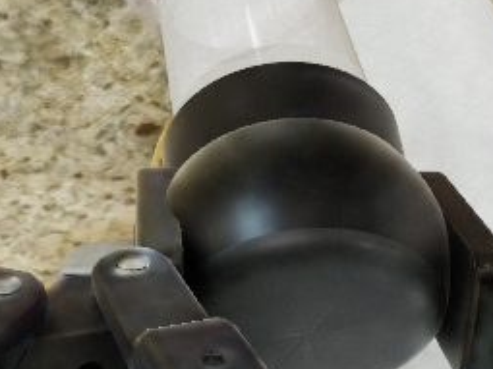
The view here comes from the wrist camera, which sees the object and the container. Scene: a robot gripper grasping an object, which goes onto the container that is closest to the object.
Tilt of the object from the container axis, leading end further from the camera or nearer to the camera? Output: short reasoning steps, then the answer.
If it were straight, the object would be seen about 49° from end-on
It's seen about 45° from end-on
Its back end leans 49 - 45 = 4° nearer to the camera, so its leading end points further from the camera
=> Further
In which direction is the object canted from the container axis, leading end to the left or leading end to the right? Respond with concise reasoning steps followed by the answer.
Leading end at (279, 151)
30 mm back along its center line: (297, 269)
If it were straight, that would be at (310, 274)
The difference has a component of 11.1 px to the left
At about 5.65 px/mm, that's 11.1 / 5.65 = 2.0 mm
Its back end leans asin(2.0 / 30) = 4° that way, so its leading end points to the right
=> Right
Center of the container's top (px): (272, 118)
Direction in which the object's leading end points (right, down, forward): [0.01, -0.65, 0.76]
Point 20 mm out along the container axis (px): (291, 190)
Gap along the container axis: 9.8 mm
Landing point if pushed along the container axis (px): (270, 117)
